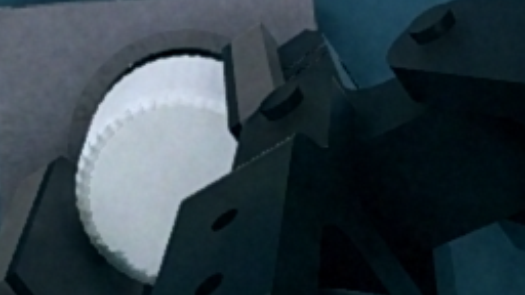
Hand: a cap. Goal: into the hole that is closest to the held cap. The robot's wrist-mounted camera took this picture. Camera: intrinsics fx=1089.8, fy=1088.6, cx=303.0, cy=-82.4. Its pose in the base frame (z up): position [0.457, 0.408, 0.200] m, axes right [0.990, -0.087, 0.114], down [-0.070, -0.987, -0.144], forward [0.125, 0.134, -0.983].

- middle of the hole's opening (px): (185, 145)
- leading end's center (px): (186, 149)
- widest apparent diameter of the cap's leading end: 197 px
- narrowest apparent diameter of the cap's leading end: 186 px
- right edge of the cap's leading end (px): (284, 150)
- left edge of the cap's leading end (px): (87, 149)
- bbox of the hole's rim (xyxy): [85, 46, 282, 246]
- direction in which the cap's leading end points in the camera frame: [-0.07, -0.15, 0.99]
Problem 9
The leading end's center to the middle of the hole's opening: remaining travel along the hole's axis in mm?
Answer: Hard to tell when looking along the axis: roughly 1 to 19 mm. A look from the side would help.
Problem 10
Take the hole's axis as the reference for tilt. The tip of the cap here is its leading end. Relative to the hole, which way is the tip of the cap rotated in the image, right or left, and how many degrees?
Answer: Right, 2 degrees
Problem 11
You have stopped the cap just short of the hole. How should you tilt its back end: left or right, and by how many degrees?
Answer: Right, 2°
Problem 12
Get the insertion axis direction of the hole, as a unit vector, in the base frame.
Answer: [0.00, 0.00, -1.00]
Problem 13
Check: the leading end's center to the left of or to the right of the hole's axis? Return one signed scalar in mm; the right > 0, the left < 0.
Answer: 0.2
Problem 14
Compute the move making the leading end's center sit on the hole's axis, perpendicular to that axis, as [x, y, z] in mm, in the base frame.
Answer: [-0.1, 0.4, 0.0]
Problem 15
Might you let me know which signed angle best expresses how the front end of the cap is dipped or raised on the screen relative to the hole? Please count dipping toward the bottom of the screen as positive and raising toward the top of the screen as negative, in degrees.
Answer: -17°
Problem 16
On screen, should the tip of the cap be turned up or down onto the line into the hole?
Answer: down
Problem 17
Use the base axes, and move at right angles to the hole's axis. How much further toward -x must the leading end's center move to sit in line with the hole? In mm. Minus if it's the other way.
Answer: 0.1
